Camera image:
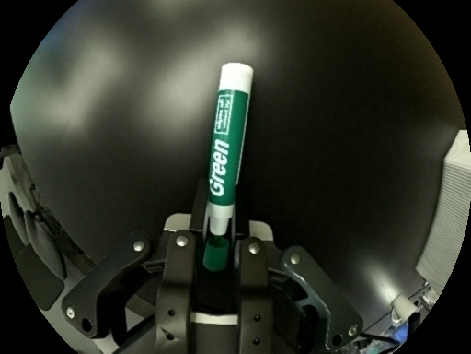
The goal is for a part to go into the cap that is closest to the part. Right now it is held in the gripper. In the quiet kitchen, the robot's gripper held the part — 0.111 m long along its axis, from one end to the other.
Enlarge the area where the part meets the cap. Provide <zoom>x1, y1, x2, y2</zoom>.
<zoom>180, 170, 280, 270</zoom>
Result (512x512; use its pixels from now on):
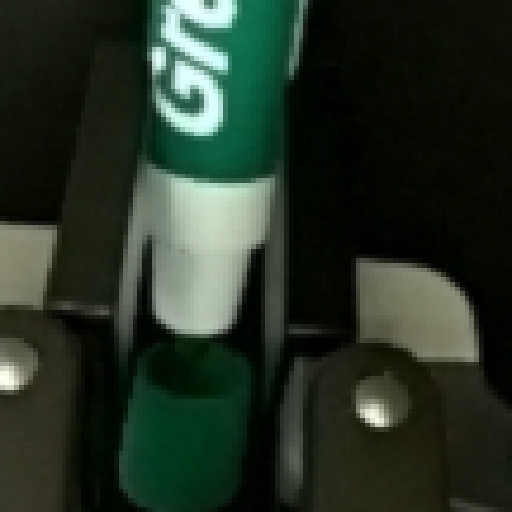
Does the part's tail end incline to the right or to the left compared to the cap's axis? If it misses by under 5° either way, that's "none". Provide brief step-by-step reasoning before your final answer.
Leading end at (191, 355)
30 mm back along its center line: (210, 158)
If it were straight, that would be at (208, 158)
The difference has a component of 2.2 px to the right
At about 8.23 px/mm, that's 2.2 / 8.23 = 0.3 mm
Its tail end leans asin(0.3 / 30) = 1° that way, so its leading end points to the left
Final answer: none
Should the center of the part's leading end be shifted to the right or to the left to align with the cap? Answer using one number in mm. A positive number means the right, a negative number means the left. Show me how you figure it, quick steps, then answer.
Leading end at (191, 355), cap at (195, 368)
Gap along the axis ≈ 2.7 mm
Pushed straight in, it lands at (189, 370)
Its miss has a component of 5.3 px to the left
Scale that way ≈ 7.24 px/mm
Offset = 5.3 / 7.24 = 0.7 mm
Final answer: 0.7
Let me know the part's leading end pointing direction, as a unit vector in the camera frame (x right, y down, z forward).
[-0.13, 0.96, 0.24]
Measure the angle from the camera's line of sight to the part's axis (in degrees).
54
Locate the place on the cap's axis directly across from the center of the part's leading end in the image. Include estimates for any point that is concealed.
(196, 353)
